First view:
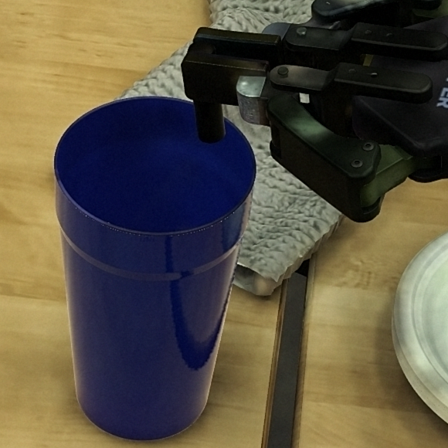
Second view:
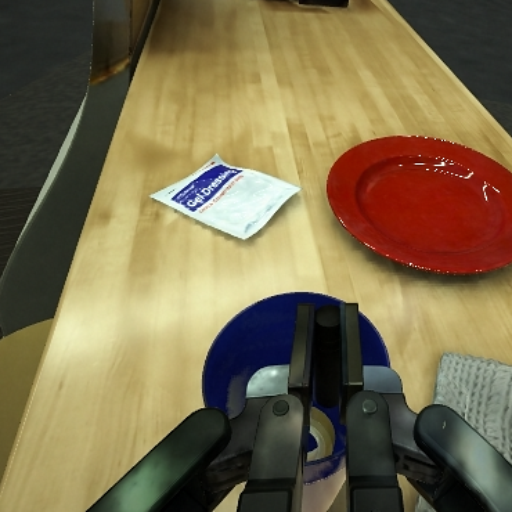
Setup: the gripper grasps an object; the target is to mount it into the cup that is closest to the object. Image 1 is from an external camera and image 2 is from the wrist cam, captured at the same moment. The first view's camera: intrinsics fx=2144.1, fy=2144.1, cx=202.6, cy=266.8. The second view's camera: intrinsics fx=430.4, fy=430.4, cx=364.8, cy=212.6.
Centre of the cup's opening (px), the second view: [299, 365]
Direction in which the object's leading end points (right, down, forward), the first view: [0.09, 0.68, 0.73]
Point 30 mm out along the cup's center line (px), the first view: [158, 110]
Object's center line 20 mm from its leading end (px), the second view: [329, 364]
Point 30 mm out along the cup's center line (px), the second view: [301, 328]

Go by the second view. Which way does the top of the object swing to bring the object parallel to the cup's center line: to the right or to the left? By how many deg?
3.8° right

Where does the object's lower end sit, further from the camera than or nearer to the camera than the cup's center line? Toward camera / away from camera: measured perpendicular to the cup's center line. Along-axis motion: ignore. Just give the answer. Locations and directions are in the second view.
Nearer

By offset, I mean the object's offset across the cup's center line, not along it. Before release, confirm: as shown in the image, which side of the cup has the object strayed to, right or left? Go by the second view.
Right

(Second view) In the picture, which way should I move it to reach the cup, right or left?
left
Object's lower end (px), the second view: [329, 395]

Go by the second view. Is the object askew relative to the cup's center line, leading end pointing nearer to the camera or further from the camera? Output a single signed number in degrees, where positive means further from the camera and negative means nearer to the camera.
-7.5

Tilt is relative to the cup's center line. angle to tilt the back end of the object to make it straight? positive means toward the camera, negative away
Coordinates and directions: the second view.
+7.5°
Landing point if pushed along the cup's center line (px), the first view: [209, 154]
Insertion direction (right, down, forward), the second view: [-0.12, 0.75, 0.65]
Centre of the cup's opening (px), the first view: [155, 162]
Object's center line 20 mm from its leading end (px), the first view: [207, 99]
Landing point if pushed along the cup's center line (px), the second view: [327, 408]
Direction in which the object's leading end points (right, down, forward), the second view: [-0.05, 0.83, 0.55]
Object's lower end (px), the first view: [211, 133]

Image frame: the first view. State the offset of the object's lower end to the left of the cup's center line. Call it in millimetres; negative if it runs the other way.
-23.2

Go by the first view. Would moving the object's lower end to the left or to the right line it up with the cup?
Left
